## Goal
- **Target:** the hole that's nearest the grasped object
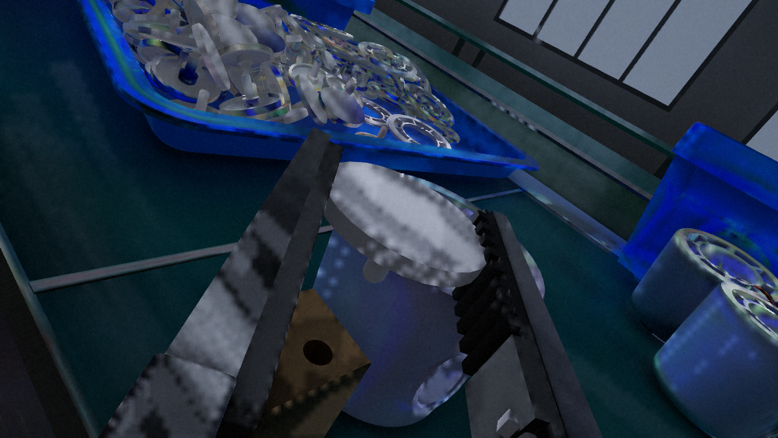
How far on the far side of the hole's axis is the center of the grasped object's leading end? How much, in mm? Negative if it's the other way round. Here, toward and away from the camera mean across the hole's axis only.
3.0
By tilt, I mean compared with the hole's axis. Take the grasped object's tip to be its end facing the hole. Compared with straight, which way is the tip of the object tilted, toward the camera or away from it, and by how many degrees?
Toward the camera, 2°
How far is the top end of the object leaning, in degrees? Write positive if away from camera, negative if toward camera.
+2°
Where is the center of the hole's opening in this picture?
(318, 352)
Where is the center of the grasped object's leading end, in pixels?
(371, 277)
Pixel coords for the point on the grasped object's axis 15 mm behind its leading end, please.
(406, 215)
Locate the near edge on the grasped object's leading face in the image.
(368, 283)
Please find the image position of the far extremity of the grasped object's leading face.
(374, 271)
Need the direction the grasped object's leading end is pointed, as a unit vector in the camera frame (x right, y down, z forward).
[-0.44, 0.80, 0.42]
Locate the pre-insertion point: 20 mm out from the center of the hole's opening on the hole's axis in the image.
(355, 283)
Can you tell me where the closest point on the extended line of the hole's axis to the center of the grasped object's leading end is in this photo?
(357, 280)
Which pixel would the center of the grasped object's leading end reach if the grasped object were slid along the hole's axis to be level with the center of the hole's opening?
(331, 347)
